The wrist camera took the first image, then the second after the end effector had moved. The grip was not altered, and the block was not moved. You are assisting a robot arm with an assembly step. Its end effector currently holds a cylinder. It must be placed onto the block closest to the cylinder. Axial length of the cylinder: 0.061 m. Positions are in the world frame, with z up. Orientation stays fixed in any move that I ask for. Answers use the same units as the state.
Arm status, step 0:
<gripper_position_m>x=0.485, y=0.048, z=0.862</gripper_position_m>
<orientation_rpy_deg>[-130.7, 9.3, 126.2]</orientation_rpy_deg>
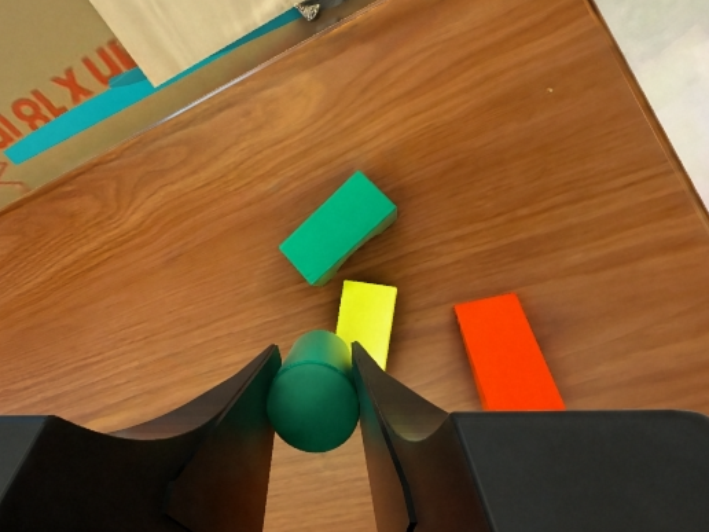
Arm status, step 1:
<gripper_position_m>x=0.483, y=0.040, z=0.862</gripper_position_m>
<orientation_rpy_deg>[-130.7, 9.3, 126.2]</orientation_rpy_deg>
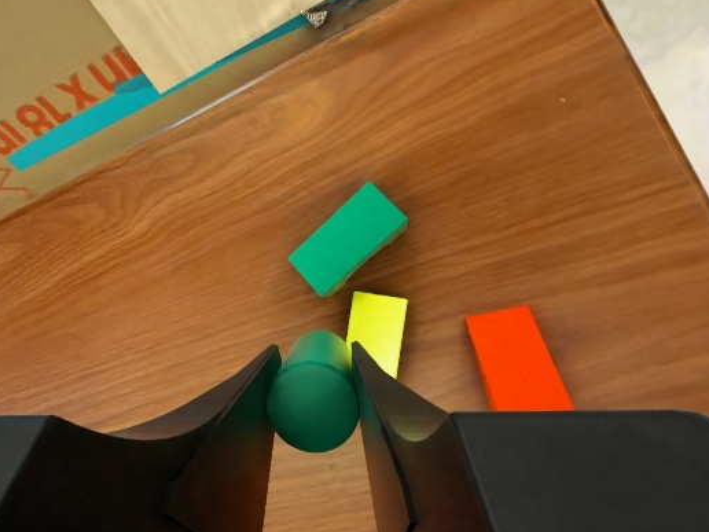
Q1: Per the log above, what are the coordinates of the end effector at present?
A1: x=0.483, y=0.040, z=0.862
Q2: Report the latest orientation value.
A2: [-130.7, 9.3, 126.2]
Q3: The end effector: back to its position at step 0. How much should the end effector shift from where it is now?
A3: x=0.002, y=0.008, z=0.000
